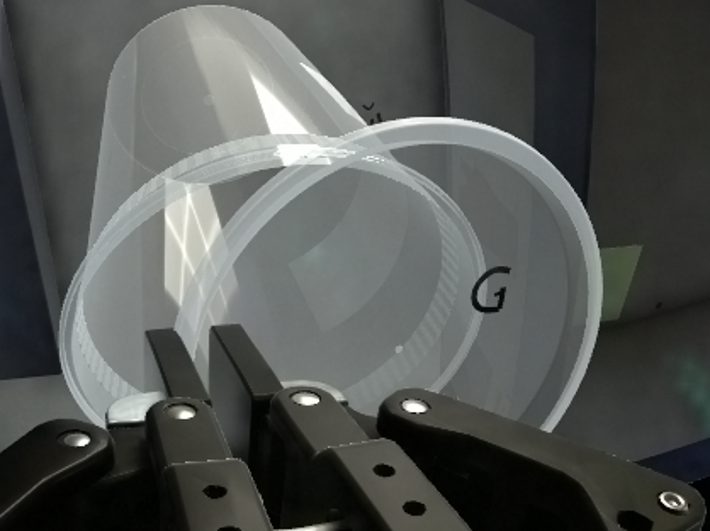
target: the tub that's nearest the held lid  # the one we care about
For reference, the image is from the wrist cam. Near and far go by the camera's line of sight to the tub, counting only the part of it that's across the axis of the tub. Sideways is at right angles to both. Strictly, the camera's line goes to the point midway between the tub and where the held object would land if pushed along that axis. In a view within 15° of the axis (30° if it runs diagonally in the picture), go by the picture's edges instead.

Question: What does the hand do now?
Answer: Swing the held lid's tail end 8.7° left and 13.1° away from the camera, pivoting on its leading end. Shift the held lid 28 mm left and 2 mm away from the camera. Then slide it straight in.
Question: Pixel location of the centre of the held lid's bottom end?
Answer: [398, 348]
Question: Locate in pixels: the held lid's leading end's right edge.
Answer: [568, 261]
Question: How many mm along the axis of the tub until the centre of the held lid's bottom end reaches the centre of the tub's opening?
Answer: 17 mm
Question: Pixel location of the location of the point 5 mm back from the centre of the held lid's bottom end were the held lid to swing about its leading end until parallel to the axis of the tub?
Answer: [404, 362]
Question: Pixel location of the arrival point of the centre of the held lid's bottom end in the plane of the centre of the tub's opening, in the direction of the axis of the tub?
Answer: [378, 302]
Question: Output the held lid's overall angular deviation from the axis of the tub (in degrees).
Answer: 15.7°
